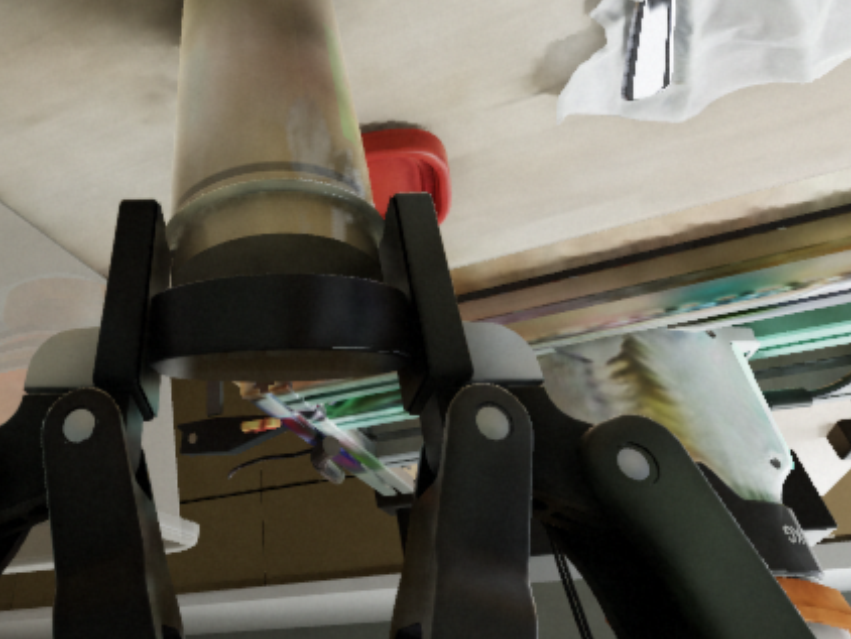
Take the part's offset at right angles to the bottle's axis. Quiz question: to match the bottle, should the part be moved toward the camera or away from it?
Away from it
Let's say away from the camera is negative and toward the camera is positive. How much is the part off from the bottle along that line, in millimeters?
+8 mm
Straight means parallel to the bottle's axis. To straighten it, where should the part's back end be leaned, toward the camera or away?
It should be leaned toward the camera.
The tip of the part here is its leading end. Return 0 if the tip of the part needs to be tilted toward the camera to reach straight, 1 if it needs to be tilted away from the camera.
1
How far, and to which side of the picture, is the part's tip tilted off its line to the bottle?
2° to the right
